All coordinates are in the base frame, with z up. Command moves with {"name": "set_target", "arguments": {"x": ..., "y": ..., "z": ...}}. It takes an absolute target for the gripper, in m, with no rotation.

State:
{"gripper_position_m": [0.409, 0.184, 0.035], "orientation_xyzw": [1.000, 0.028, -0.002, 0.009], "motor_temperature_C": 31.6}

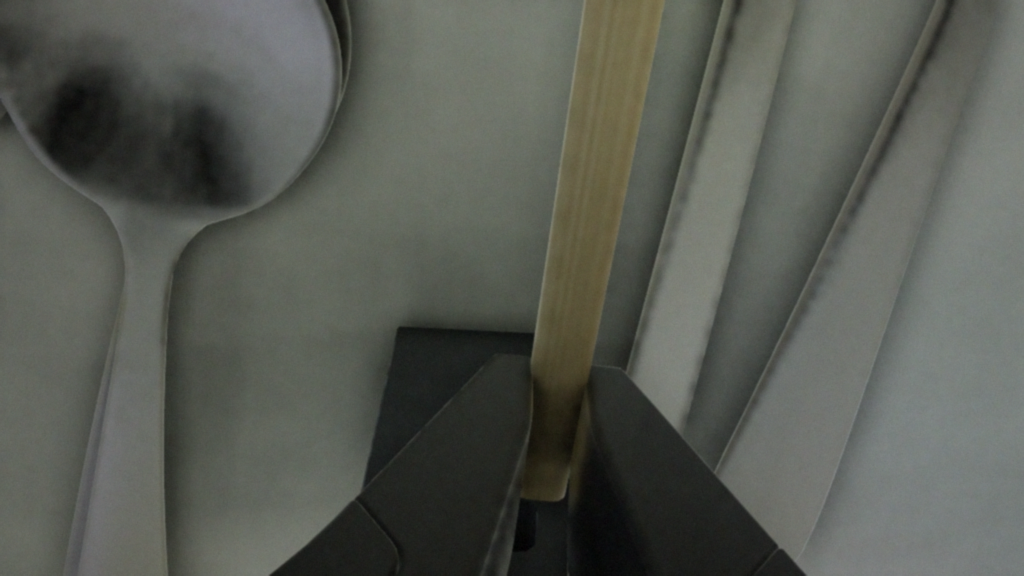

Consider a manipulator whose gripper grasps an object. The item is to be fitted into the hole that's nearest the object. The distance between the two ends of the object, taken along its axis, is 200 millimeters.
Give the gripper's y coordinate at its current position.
0.184
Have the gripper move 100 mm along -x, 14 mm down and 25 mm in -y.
{"name": "set_target", "arguments": {"x": 0.309, "y": 0.159, "z": 0.021}}
